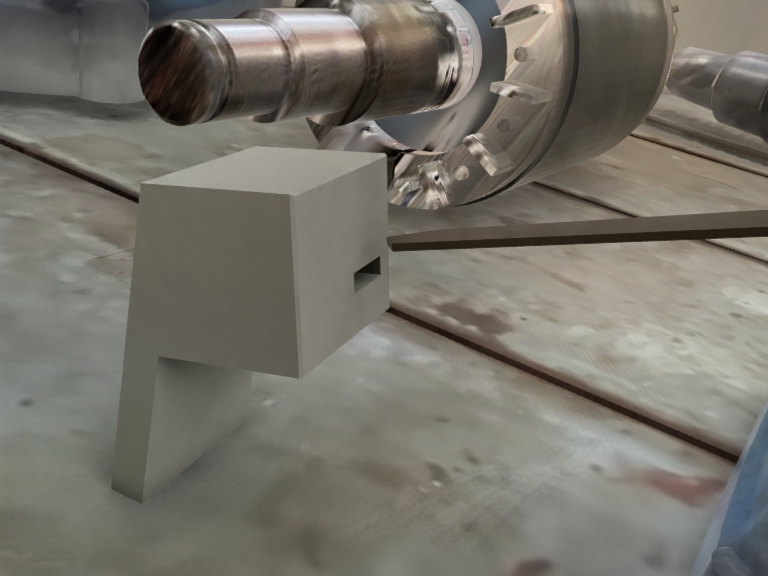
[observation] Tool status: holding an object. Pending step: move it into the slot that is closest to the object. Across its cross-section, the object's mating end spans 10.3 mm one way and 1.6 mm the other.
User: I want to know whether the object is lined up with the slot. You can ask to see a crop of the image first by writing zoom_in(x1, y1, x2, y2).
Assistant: zoom_in(350, 120, 610, 380)
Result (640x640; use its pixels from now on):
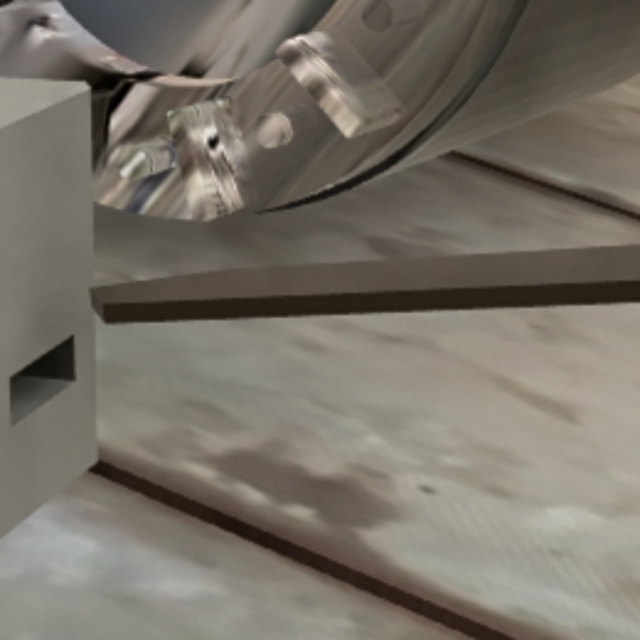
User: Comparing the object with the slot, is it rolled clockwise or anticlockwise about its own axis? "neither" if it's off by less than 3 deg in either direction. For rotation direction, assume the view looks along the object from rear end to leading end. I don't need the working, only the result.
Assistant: neither
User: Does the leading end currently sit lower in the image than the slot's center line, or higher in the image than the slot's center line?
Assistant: Higher
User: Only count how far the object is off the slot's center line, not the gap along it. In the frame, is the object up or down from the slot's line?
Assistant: It's up from the line in the frame.
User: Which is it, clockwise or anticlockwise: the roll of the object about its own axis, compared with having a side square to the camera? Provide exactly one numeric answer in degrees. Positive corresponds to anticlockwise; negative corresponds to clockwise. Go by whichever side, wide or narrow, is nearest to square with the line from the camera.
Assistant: 13
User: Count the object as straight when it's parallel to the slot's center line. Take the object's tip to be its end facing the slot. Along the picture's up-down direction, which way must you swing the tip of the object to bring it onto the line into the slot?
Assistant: Upward
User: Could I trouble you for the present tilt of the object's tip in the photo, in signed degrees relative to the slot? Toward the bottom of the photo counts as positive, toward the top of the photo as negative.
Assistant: +7°
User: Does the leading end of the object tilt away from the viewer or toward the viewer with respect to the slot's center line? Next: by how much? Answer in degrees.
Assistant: Away, 5 deg
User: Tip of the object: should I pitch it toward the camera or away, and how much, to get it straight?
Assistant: Toward, 5°
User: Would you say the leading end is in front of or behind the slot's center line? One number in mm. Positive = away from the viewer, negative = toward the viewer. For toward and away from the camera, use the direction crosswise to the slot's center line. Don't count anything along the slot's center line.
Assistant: -3.0
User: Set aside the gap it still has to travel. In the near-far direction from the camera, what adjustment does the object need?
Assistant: Move it farther from the camera.
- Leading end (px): (85, 300)
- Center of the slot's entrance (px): (43, 379)
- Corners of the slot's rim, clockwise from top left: (9, 377), (74, 333), (75, 381), (10, 427)
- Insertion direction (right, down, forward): [-0.92, -0.11, 0.38]
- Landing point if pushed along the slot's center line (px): (36, 295)
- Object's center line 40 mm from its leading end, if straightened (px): (599, 348)
